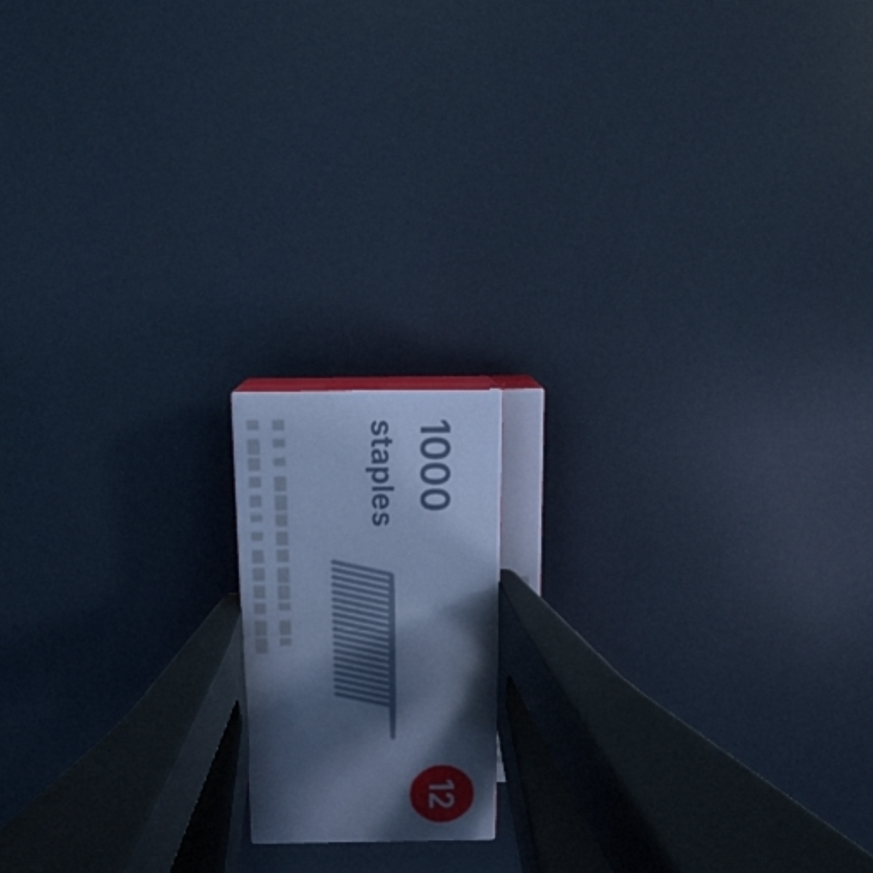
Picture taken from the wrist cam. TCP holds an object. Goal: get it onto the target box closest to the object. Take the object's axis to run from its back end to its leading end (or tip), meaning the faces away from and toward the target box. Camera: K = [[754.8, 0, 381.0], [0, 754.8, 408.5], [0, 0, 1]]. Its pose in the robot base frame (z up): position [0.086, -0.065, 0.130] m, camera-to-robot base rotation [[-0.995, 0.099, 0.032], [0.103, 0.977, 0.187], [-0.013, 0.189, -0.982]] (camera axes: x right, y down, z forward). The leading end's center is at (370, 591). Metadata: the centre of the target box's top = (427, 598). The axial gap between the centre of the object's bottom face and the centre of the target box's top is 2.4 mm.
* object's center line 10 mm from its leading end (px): (370, 619)
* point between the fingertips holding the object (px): (369, 611)
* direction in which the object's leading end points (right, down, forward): [-0.01, -0.17, 0.99]
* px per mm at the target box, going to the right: 6.3
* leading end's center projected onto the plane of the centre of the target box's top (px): (371, 584)
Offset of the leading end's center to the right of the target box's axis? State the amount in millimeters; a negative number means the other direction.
-9.0
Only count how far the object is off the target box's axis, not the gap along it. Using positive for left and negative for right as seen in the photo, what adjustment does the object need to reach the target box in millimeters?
-9.0 mm
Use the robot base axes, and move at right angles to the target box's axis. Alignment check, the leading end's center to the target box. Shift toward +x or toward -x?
-x
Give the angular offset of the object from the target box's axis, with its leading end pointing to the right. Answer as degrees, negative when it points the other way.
-1
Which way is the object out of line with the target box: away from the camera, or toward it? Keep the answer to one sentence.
It is out of line toward the camera.
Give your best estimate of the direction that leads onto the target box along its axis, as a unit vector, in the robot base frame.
[0.00, 0.00, -1.00]
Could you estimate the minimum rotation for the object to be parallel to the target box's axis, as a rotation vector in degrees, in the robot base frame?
[-1, 1, 0]
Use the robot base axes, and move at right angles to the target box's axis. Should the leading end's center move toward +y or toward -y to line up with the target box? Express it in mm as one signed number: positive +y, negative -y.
3.2
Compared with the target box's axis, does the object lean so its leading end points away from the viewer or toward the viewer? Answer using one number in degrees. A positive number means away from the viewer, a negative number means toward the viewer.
1
